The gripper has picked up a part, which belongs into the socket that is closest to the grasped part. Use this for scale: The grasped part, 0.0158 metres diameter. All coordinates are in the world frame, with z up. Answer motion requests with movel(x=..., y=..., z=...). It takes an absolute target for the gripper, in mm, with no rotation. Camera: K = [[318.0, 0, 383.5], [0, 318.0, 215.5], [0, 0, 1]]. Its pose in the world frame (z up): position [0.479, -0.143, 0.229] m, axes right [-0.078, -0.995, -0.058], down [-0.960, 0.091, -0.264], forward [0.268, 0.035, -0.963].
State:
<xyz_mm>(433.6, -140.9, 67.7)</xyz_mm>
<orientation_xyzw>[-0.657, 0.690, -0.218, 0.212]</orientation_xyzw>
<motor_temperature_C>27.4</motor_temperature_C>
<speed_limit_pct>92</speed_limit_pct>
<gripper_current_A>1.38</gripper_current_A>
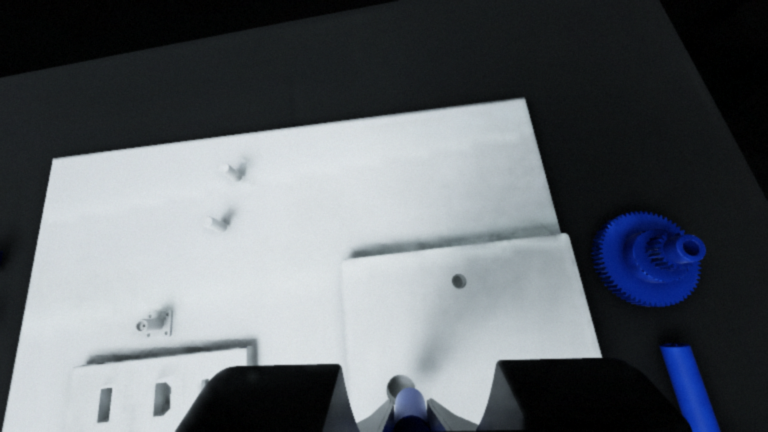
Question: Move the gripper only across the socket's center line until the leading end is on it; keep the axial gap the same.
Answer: movel(x=435.9, y=-136.1, z=67.7)
